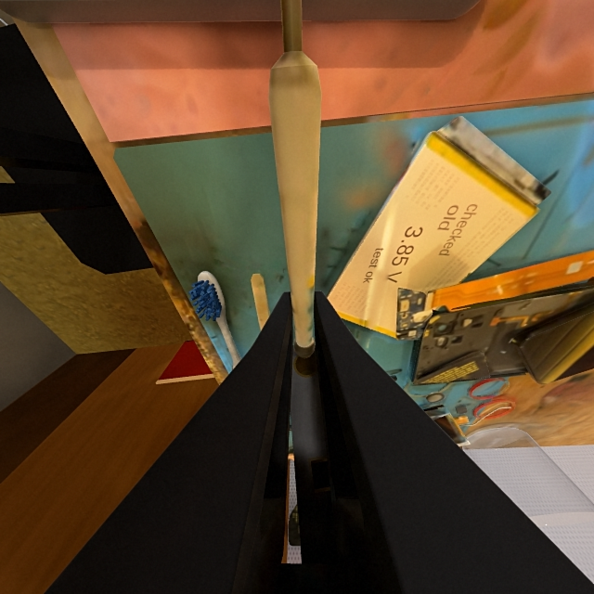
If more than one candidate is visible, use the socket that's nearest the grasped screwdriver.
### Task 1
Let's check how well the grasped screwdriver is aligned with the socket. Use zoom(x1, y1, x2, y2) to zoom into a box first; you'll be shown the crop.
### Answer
zoom(250, 300, 350, 400)
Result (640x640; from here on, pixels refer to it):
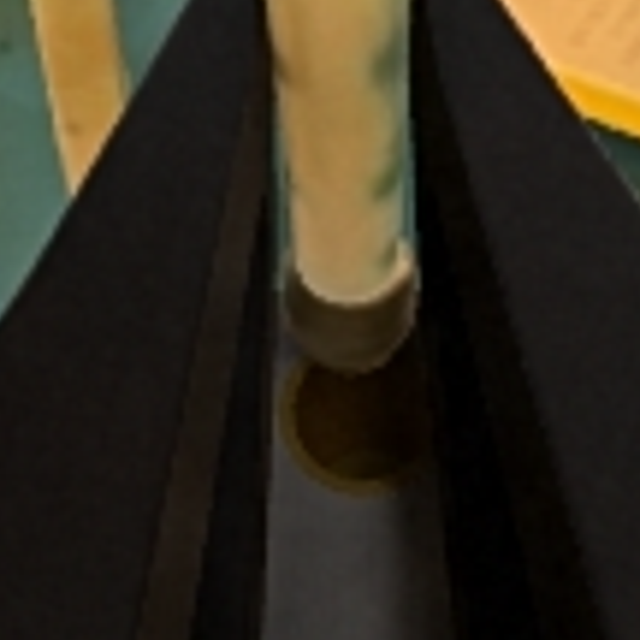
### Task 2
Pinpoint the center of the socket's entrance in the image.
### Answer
(362, 409)
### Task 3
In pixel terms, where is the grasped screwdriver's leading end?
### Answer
(349, 324)
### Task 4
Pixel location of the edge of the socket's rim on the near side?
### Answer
(367, 481)
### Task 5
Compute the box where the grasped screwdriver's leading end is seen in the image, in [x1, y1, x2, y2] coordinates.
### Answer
[296, 274, 404, 378]
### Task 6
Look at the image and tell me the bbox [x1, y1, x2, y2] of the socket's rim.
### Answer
[292, 344, 433, 481]
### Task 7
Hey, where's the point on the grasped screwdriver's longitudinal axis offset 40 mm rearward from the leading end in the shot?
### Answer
(338, 60)
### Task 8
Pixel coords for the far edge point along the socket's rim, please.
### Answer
(357, 343)
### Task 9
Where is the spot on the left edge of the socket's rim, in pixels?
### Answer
(292, 414)
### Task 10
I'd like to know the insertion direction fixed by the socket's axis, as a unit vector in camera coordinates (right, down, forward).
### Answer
[0.07, 0.71, 0.70]
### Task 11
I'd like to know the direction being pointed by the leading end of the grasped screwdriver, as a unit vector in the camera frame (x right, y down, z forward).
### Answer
[0.05, 0.64, 0.76]
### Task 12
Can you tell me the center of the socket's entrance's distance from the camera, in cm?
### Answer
10.6 cm
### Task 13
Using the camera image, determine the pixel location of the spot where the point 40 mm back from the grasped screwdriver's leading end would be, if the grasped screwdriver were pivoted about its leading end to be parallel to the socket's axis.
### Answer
(327, 19)
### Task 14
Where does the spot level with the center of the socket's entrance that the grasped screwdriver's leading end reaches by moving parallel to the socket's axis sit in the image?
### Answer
(351, 344)
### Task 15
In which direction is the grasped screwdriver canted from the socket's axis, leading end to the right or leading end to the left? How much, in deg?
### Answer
left, 1 degree
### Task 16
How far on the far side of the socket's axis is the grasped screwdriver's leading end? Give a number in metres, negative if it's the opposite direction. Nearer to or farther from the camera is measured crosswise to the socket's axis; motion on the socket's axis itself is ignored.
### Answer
0.0062
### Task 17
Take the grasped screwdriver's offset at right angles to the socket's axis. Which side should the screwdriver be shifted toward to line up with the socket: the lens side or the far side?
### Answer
the lens side
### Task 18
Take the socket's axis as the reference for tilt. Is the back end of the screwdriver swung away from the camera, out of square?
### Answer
No
